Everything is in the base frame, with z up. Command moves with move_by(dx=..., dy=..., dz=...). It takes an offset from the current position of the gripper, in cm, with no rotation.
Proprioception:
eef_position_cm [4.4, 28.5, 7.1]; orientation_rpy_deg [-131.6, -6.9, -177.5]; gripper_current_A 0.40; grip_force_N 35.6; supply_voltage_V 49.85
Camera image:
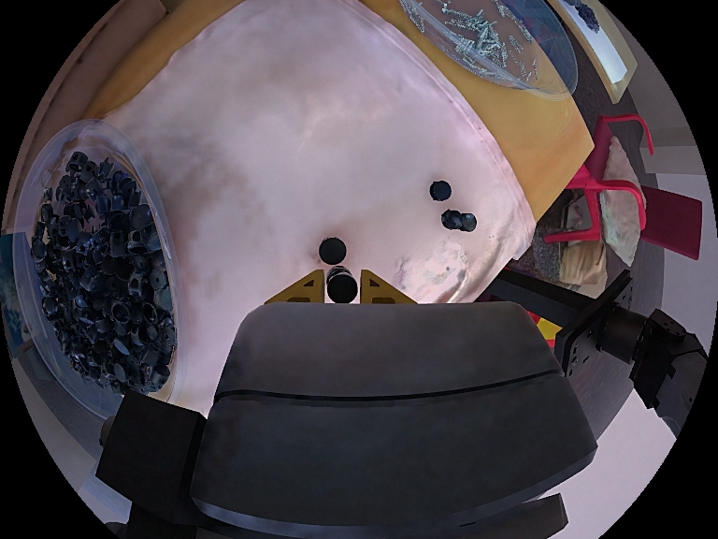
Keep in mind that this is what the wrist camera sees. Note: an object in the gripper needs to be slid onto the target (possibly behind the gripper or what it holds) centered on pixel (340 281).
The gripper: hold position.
move_by(dx=0.0, dy=0.0, dz=0.0)
